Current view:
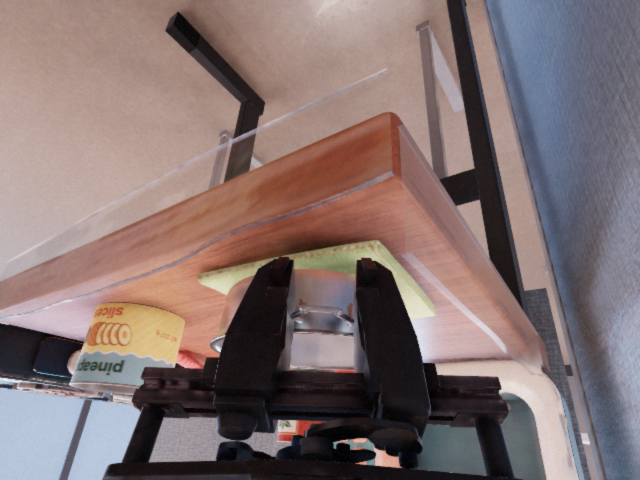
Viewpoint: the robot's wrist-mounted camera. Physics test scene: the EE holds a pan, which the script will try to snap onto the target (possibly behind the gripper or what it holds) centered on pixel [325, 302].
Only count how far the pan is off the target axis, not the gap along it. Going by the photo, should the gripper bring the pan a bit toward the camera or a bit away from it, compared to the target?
A bit away from the camera, 25 mm.
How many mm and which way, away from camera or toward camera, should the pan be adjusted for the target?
25 mm away from the camera.
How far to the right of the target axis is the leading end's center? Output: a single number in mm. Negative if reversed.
-5
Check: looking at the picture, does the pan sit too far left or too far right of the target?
Too far left
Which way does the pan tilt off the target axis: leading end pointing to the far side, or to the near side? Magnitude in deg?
1.9 degrees to the near side
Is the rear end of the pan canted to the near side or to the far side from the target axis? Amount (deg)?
1.9 degrees to the far side
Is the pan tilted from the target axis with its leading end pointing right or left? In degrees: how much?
0.7 degrees left
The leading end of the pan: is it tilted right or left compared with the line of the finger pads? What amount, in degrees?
0.7 degrees right
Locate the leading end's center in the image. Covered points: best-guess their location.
(316, 298)
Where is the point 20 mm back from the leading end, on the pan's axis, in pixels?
(314, 336)
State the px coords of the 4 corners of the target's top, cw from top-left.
(195, 284), (379, 250), (439, 319), (295, 332)
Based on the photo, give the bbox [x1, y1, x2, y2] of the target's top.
[195, 250, 439, 332]
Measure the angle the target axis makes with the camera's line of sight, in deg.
71.1
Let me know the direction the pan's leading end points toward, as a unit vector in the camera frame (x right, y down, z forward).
[0.05, -0.89, 0.44]
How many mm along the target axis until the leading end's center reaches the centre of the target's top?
7 mm
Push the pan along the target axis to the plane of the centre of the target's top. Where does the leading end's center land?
(316, 286)
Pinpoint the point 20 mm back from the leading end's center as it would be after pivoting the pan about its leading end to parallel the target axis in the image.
(313, 336)
